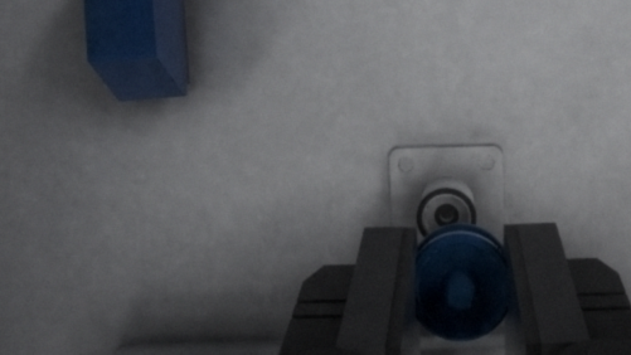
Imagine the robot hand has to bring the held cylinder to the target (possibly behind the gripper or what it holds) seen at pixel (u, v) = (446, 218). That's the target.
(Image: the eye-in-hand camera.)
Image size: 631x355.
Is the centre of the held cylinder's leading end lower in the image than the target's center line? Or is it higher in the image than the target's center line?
lower

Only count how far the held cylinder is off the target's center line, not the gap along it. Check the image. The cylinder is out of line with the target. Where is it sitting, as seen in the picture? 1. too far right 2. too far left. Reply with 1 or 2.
1

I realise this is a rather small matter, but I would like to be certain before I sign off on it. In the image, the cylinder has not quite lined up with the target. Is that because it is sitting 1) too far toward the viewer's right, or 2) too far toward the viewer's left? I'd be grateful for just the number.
1

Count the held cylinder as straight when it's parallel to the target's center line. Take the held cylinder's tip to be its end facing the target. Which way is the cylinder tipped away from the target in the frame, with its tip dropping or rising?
dropping

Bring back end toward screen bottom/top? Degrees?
Toward screen bottom, 4°

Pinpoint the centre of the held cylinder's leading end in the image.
x=459, y=274

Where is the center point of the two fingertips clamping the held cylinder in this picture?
x=462, y=317

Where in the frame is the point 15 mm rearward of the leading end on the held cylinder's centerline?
x=459, y=287

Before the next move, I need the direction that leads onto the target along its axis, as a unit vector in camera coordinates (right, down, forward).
[-0.03, 0.06, 1.00]

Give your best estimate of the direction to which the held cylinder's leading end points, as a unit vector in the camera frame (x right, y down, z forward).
[-0.02, 0.13, 0.99]

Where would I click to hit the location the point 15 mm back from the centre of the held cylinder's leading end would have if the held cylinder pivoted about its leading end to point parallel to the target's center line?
x=459, y=296

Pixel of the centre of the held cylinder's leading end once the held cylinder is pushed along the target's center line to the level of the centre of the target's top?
x=459, y=273
